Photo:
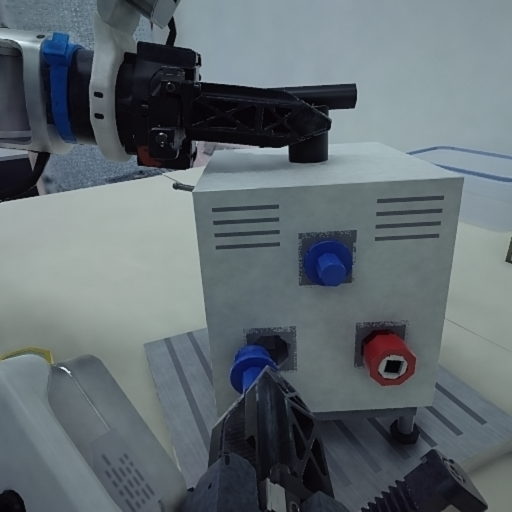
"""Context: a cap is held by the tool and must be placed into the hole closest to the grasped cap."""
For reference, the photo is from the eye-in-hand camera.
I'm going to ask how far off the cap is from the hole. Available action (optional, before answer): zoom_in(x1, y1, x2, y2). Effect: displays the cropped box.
zoom_in(190, 270, 310, 390)
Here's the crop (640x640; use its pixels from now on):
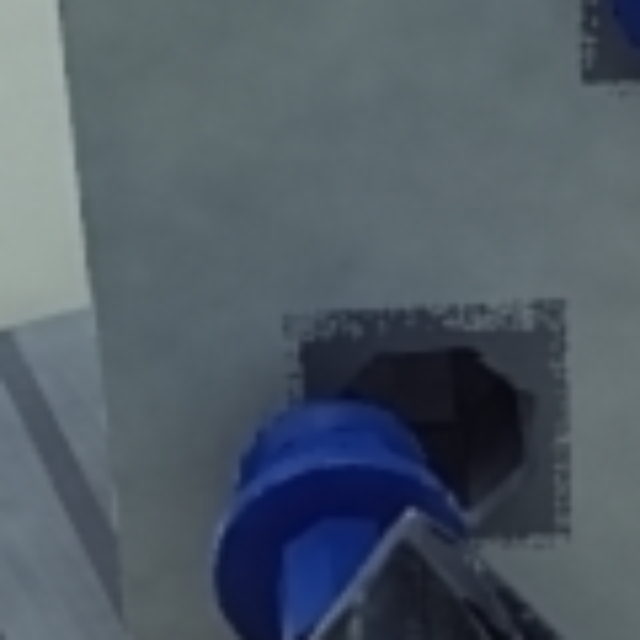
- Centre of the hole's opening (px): [431, 436]
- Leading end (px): [329, 468]
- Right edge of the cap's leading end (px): [419, 460]
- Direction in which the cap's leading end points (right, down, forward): [-0.08, -0.36, 0.93]
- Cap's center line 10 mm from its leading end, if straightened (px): [331, 534]
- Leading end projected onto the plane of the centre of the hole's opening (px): [329, 438]
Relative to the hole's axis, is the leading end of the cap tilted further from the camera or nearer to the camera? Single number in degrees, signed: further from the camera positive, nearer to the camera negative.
1
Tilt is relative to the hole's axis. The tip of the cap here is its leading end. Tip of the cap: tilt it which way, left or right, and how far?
4° to the right
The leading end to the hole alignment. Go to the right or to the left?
Right
